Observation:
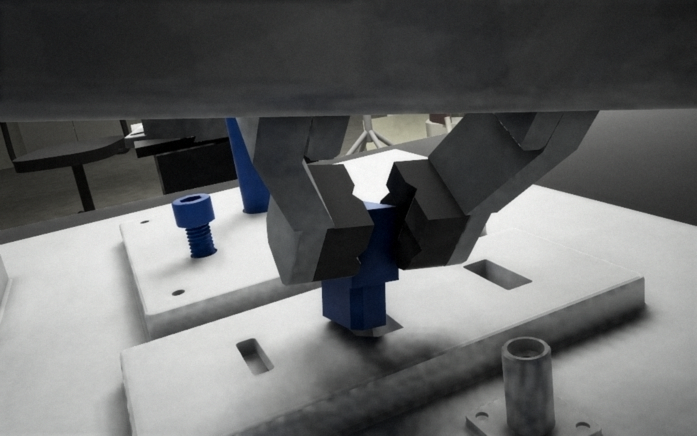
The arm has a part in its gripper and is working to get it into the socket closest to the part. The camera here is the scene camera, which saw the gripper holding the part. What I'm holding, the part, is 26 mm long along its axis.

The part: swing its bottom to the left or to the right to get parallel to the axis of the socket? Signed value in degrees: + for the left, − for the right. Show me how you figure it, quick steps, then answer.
Bottom at [351, 319]
10 mm back along its center line: [350, 276]
If it were straight, that would be at [344, 279]
The difference has a component of 5.6 px to the right
At about 4.45 px/mm, that's 5.6 / 4.45 = 1.3 mm
Its back end leans asin(1.3 / 10) = 7° that way, so its bottom points to the left
Answer: -7
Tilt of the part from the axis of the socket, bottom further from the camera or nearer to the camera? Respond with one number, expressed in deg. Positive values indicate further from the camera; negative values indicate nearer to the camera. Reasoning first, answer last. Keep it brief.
If it were straight, the part would be seen about 63° from end-on
It's seen about 72° from end-on
Its back end leans 72 - 63 = 9° further from the camera, so its bottom points nearer to the camera
Answer: -9
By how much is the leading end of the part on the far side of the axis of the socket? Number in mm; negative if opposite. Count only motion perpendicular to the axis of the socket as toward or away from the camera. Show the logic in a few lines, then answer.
Bottom at [351, 319], socket at [365, 318]
Gap along the axis ≈ 2.1 mm
Pushed straight in, it lands at [352, 327]
Its miss has a component of 6.3 px nearer to the camera
Scale that way ≈ 2.0 px/mm
Offset = 6.3 / 2.0 = 3.2 mm
Answer: -3.2
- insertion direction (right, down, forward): [0.15, 0.94, 0.30]
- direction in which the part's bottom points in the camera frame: [0.03, 0.99, 0.14]
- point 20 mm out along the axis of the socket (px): [353, 239]
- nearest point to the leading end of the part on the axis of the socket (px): [364, 310]
